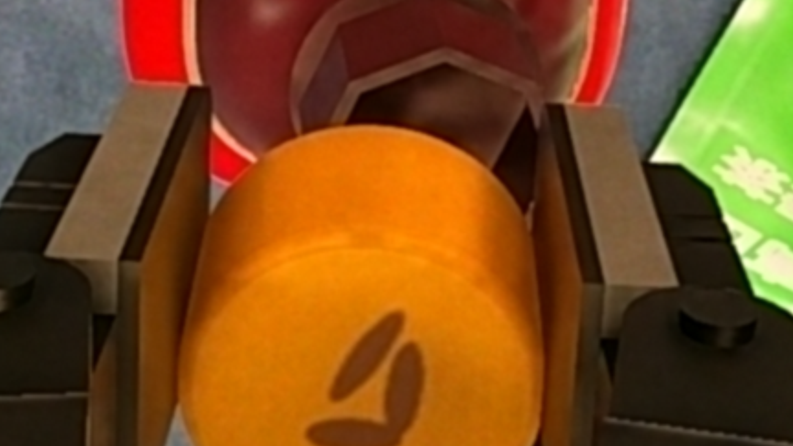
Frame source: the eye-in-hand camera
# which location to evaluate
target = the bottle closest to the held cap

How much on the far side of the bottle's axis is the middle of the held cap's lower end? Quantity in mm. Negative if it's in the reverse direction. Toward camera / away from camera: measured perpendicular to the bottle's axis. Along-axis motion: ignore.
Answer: 2.0

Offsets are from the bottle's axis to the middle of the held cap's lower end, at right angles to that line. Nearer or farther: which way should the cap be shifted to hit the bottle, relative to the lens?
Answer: Nearer

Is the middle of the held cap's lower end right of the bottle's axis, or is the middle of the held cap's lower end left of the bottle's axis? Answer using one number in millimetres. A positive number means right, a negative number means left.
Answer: -8.5

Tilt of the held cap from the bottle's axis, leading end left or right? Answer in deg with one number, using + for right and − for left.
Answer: 7

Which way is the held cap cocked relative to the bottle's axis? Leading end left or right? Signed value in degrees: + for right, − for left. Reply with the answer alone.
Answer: 7
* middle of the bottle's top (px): [438, 167]
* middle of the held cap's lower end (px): [367, 275]
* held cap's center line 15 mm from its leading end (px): [362, 375]
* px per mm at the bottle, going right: 10.4
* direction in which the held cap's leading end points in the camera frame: [-0.01, -0.34, 0.94]
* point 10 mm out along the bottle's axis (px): [452, 218]
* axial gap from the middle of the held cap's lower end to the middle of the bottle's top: 12.9 mm
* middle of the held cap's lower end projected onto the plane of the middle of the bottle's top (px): [355, 205]
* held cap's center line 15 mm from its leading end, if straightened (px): [384, 371]
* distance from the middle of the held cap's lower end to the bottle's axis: 8.8 mm
